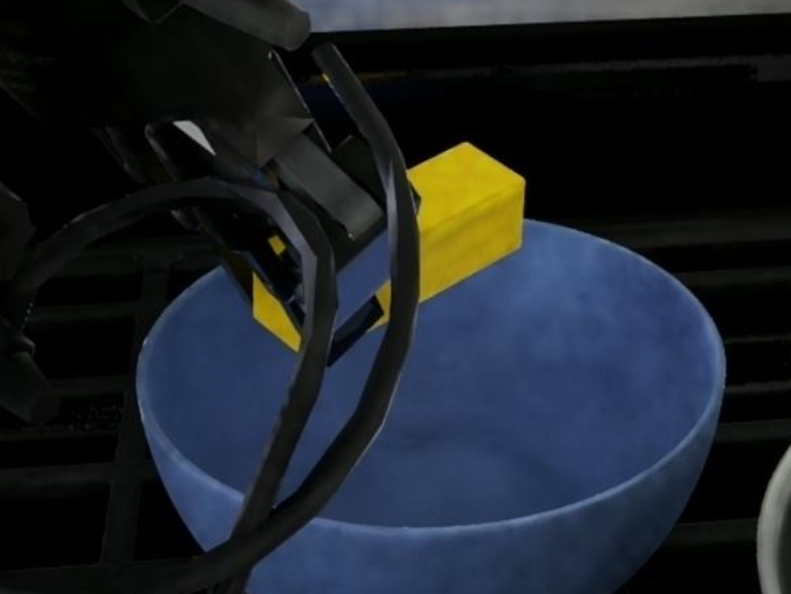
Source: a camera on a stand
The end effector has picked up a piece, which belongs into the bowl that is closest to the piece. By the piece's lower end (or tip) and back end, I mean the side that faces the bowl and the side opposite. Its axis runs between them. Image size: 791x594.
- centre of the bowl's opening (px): [433, 351]
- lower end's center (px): [391, 281]
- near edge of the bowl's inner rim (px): [440, 535]
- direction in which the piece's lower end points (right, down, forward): [-0.05, 0.84, 0.53]
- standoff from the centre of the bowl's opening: 18 mm
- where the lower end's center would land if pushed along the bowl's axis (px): [393, 335]
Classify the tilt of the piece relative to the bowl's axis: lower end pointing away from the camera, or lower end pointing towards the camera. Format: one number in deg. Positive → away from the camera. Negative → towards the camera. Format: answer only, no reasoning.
8
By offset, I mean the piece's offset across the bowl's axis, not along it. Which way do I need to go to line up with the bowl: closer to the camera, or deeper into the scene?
Closer to the camera.
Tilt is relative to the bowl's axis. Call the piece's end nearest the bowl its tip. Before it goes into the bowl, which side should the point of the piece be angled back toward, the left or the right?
It should be angled back toward the right.
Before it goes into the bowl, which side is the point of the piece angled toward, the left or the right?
It's angled toward the left.
